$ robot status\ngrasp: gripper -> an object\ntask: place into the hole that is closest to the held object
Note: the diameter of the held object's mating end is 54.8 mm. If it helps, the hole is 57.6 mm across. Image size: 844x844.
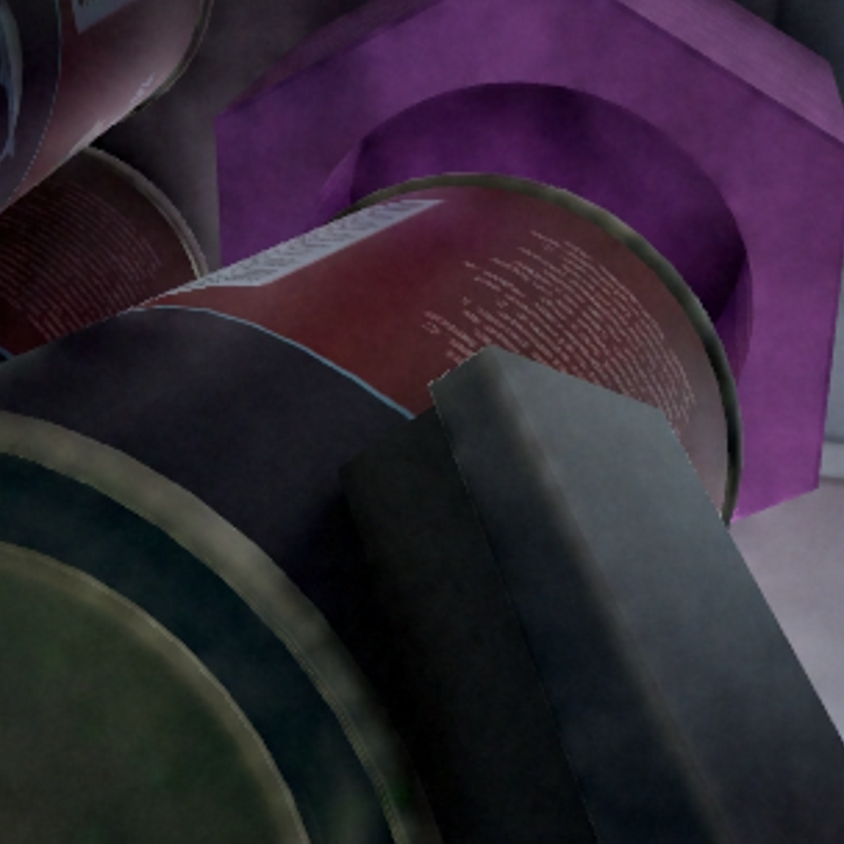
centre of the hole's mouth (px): [519, 306]
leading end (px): [485, 426]
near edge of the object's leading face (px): [563, 187]
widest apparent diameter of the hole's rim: 459 px
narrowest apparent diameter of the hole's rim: 420 px
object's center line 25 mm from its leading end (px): [398, 506]
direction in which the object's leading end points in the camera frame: [0.35, -0.21, 0.91]
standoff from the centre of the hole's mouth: 32.9 mm
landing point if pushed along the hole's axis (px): [520, 310]
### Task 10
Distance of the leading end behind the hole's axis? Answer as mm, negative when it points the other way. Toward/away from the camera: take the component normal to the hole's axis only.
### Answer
0.4
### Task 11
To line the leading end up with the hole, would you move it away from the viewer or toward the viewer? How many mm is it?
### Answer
0.4 mm toward
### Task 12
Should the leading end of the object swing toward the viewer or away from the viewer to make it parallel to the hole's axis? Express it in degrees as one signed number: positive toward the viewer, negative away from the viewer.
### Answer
5.3
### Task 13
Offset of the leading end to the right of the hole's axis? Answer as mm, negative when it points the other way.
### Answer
0.2
